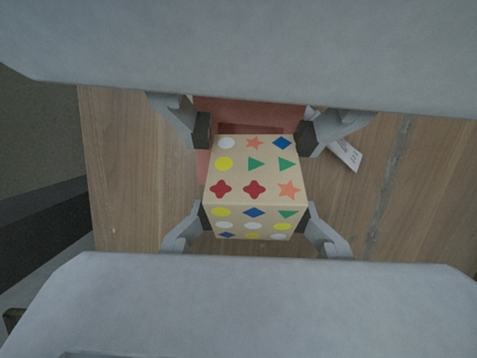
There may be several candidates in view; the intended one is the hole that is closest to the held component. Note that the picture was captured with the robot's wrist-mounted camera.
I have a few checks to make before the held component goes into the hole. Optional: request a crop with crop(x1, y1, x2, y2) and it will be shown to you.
crop(160, 50, 360, 250)
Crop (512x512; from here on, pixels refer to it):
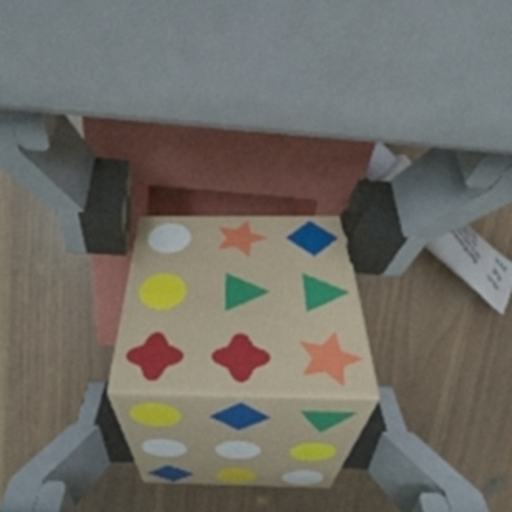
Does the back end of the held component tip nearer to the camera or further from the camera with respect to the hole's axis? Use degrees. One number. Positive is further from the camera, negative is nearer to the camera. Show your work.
If it were straight, the held component would be seen about 36° from end-on
It's seen about 48° from end-on
Its back end leans 48 - 36 = 12° further from the camera, so its leading end points nearer to the camera
=> 12
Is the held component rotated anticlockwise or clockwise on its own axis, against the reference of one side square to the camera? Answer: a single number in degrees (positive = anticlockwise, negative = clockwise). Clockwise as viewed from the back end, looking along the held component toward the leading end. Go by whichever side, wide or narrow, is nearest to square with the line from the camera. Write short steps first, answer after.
Across its leading end, its midline runs from x=151, y=282 to x=325, y=284
Square to the camera, that would run from x=151, y=284 to x=325, y=282
So it's rolled about 1° clockwise
=> -1
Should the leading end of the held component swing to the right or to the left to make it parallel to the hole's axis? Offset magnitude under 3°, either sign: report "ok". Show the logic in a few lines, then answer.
Leading end at x=237, y=283
50 mm back along its center line: x=237, y=426
If it were straight, that would be at x=250, y=403
The difference has a component of 14.3 px to the left
At about 3.99 px/mm, that's 14.3 / 3.99 = 3.6 mm
Its back end leans asin(3.6 / 50) = 4° that way, so its leading end points to the right
=> left
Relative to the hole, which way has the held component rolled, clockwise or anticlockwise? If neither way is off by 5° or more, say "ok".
anticlockwise
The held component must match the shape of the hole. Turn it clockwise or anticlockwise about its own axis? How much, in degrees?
clockwise, 8°
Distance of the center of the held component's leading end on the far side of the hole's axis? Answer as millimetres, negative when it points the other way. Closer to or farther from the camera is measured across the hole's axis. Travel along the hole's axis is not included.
-6.5
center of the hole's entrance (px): x=220, y=266
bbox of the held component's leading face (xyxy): [138, 214, 343, 335]
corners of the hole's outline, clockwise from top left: x=141, y=184, x=319, y=199, x=281, y=331, x=140, y=321
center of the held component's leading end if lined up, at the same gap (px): x=222, y=300
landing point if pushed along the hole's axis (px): x=233, y=250
